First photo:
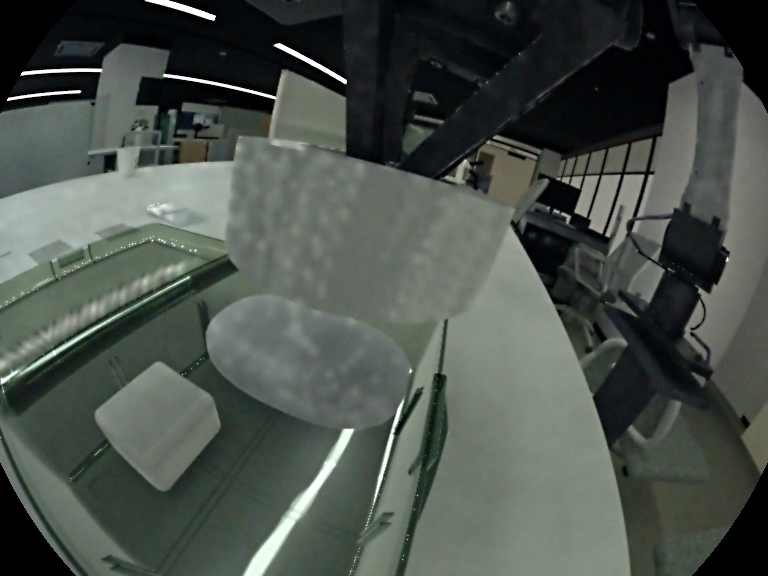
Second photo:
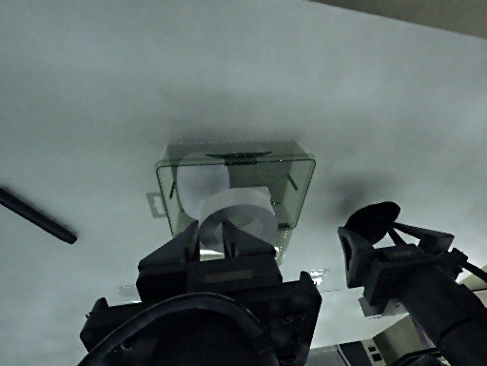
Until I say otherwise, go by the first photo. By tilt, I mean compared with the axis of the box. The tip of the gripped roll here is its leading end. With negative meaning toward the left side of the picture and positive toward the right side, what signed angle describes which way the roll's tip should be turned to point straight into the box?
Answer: +3°

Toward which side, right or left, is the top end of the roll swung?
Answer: right

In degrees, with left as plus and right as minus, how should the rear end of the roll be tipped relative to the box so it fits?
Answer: +3°

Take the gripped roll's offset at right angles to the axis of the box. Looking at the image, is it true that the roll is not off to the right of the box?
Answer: No

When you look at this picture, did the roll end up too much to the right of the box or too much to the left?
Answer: right

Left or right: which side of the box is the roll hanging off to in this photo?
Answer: right
